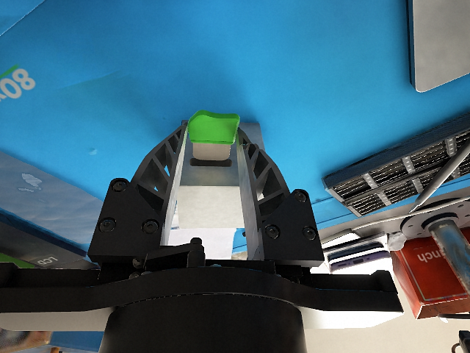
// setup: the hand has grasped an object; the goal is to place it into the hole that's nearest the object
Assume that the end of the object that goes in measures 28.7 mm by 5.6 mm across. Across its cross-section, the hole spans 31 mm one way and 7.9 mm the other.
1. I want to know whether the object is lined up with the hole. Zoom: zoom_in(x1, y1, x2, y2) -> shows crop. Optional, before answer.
zoom_in(160, 50, 290, 180)
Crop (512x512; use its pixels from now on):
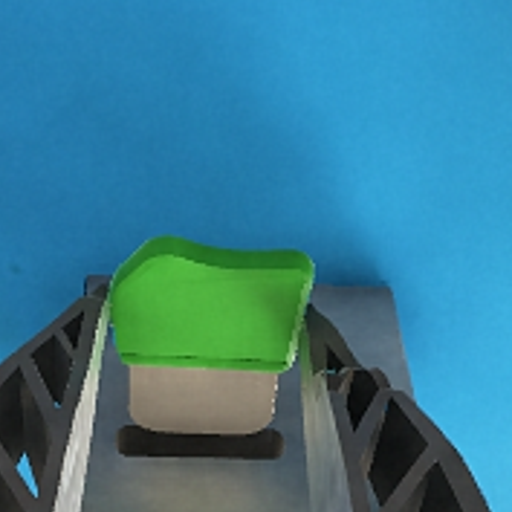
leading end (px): (200, 433)
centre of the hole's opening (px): (200, 442)
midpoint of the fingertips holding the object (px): (206, 305)
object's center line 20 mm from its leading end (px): (204, 366)
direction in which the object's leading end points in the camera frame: [-0.11, 0.49, 0.87]
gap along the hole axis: 4.1 mm
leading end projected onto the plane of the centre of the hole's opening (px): (199, 449)
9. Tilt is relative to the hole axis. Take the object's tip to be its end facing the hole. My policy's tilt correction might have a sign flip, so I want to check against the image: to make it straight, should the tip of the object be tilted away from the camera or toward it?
The tip should be tilted toward the camera.
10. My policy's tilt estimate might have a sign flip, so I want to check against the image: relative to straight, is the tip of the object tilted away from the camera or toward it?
The tip is tilted away from the camera.
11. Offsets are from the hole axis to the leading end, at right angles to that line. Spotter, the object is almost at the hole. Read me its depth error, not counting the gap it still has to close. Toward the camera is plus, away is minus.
+1.8 mm
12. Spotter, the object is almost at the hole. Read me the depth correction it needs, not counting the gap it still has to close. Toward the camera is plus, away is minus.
-1.8 mm
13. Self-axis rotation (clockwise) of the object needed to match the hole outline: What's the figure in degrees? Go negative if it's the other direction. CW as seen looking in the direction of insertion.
-1.3
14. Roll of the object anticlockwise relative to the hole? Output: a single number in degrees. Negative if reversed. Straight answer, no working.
-1.3
